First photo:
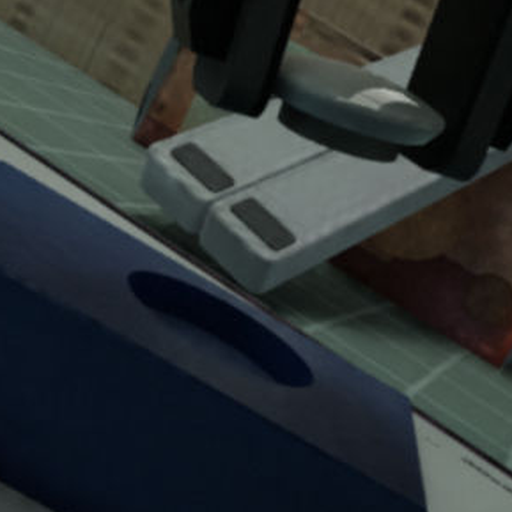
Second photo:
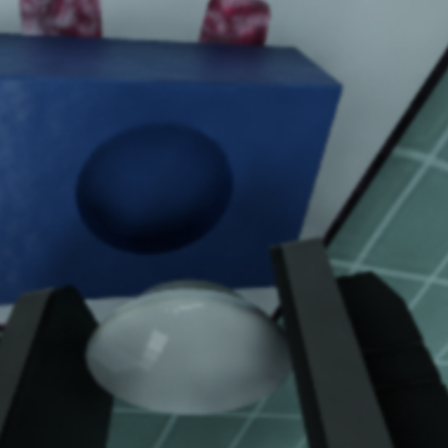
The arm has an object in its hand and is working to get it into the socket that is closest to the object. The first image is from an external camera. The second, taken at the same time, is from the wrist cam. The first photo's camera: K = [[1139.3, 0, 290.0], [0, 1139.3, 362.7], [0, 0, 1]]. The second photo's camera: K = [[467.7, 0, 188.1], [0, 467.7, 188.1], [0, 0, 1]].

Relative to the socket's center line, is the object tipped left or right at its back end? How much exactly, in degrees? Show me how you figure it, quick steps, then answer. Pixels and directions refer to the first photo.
Leading end at (336, 137)
10 mm back along its center line: (359, 74)
If it were straight, that would be at (371, 79)
The difference has a component of 12.5 px left
At about 6.72 px/mm, that's 12.5 / 6.72 = 1.9 mm
Its back end leans asin(1.9 / 10) = 11° that way, so its leading end points right
Answer: 11° left

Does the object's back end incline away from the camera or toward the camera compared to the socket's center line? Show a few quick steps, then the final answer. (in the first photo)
If it were straight, the object would be seen about 87° from end-on
It's seen about 79° from end-on
Its back end leans 87 - 79 = 8° toward the camera, so its leading end points away from the camera
Answer: Toward

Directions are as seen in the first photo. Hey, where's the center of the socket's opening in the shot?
(222, 327)

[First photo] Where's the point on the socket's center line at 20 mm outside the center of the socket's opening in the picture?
(285, 219)

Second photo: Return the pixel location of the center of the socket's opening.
(156, 194)

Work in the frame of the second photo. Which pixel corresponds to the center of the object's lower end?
(190, 320)

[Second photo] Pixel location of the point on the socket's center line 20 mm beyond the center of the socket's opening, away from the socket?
(171, 256)

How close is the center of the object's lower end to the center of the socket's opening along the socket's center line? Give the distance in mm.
34.8 mm

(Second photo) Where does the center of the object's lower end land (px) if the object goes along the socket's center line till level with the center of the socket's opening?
(159, 194)

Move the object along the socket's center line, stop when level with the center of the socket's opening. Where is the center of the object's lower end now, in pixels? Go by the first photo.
(225, 329)
